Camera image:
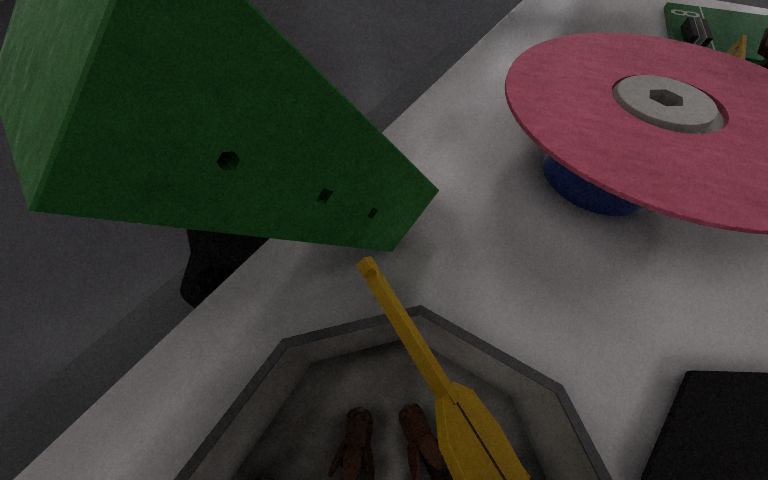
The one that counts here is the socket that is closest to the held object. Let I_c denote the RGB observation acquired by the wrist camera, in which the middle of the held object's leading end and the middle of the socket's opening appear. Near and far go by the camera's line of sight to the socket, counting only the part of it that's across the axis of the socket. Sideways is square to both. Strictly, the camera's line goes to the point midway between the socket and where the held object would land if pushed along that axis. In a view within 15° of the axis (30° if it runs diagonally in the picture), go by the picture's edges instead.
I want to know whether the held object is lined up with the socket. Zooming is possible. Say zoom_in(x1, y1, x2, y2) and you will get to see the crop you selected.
zoom_in(270, 140, 470, 340)
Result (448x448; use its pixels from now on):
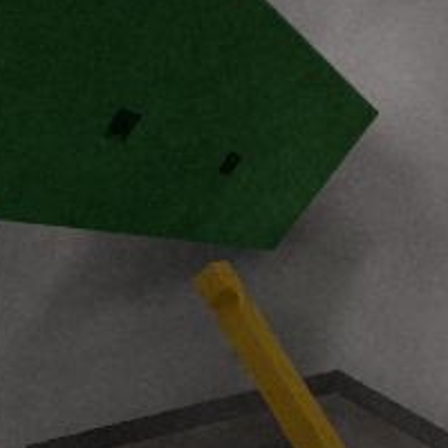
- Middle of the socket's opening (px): [122, 125]
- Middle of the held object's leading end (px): [209, 269]
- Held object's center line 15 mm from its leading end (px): [257, 347]
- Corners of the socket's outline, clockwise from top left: [120, 107], [142, 115], [123, 143], [102, 135]
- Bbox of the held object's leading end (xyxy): [191, 260, 228, 279]
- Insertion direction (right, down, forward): [-0.68, -0.62, 0.39]
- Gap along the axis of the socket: 0.0253 m
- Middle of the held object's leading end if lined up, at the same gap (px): [222, 218]
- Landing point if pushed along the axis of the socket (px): [118, 179]
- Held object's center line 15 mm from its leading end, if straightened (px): [273, 332]
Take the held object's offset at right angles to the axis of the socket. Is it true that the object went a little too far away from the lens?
Yes
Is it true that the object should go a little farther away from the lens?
No
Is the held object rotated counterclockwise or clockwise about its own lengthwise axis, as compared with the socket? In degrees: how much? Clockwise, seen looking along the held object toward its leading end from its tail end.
Hard to tell from this view: probably between 8.0° clockwise and 19.0° counterclockwise. I'd look again from closer, or from another side.
